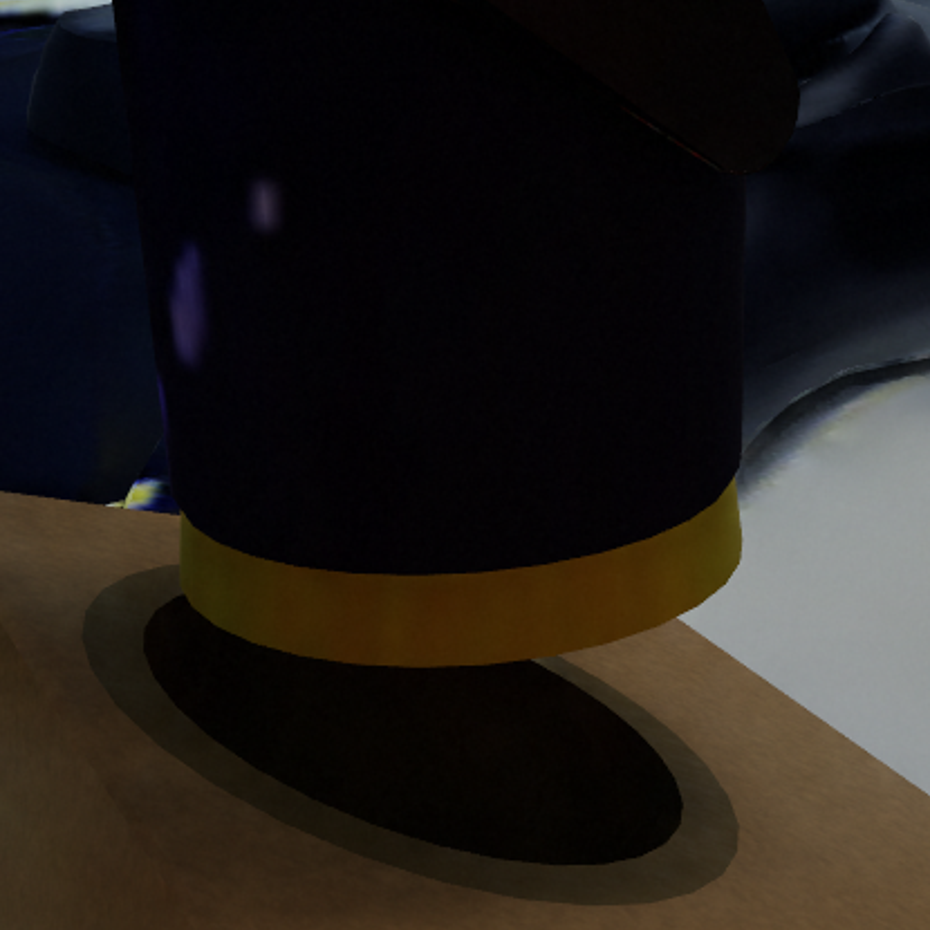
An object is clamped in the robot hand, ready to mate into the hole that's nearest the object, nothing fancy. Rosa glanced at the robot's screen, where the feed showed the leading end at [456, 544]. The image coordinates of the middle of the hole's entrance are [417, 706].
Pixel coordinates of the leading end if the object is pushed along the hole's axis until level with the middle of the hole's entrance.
[407, 681]

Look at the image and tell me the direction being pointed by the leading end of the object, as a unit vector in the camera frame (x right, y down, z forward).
[0.07, 0.89, 0.45]

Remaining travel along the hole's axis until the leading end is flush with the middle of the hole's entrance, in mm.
15.2 mm

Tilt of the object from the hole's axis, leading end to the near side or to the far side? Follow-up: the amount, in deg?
far side, 8°

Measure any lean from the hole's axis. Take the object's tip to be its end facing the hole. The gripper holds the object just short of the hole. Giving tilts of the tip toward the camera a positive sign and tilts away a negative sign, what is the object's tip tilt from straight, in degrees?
-8°

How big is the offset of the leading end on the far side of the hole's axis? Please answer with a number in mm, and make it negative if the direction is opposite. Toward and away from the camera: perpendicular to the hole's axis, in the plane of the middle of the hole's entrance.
5.2

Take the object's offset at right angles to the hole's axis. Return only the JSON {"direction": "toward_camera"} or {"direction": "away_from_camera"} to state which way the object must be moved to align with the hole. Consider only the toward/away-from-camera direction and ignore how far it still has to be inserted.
{"direction": "toward_camera"}

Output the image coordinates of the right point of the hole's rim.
[683, 802]

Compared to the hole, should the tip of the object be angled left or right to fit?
Left.

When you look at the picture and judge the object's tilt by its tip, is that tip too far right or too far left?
The tip is too far right.

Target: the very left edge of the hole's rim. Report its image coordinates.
[155, 610]

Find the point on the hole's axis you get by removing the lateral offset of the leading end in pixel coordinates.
[469, 564]

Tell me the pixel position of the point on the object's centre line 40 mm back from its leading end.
[434, 104]

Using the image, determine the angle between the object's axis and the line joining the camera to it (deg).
68°
